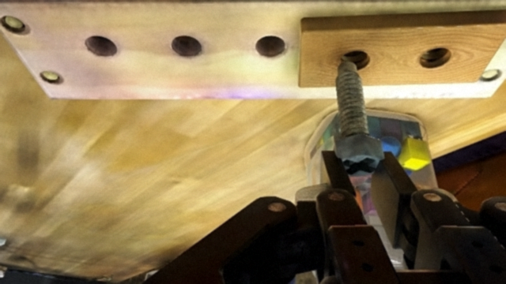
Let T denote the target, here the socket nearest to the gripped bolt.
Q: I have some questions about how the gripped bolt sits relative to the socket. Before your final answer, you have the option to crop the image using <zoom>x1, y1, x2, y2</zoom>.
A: <zoom>280, 10, 420, 150</zoom>
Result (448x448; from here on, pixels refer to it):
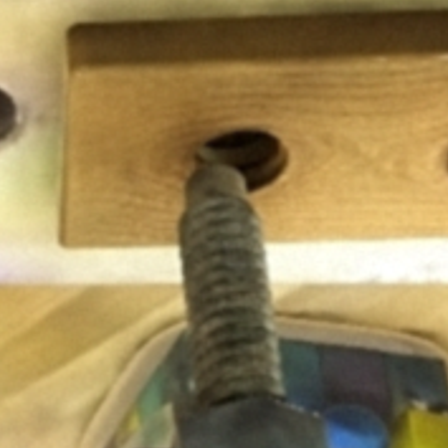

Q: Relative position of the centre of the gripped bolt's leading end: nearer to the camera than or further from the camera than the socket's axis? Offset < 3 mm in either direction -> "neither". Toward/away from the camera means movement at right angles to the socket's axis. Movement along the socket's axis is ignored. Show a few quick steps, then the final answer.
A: Leading end at x=213, y=182, socket at x=239, y=164
Gap along the axis ≈ 4.4 mm
Pushed straight in, it lands at x=210, y=158
Its miss has a component of 10.7 px nearer to the camera
Scale that way ≈ 4.5 px/mm
Offset = 10.7 / 4.5 = 2.4 mm
Final answer: neither

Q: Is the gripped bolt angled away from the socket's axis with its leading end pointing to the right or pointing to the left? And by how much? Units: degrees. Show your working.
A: Leading end at x=213, y=182
30 mm back along its center line: x=234, y=359
If it were straight, that would be at x=237, y=361
The difference has a component of 2.8 px to the left
At about 7.89 px/mm, that's 2.8 / 7.89 = 0.4 mm
Its back end leans asin(0.4 / 30) = 1° that way, so its leading end points to the right
Final answer: 1° right

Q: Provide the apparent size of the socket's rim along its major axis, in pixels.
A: 98

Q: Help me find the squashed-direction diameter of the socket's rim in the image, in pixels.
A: 60

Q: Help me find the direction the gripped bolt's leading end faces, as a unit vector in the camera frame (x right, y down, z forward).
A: [0.02, -0.86, 0.51]

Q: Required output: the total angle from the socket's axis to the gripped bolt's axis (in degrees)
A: 1
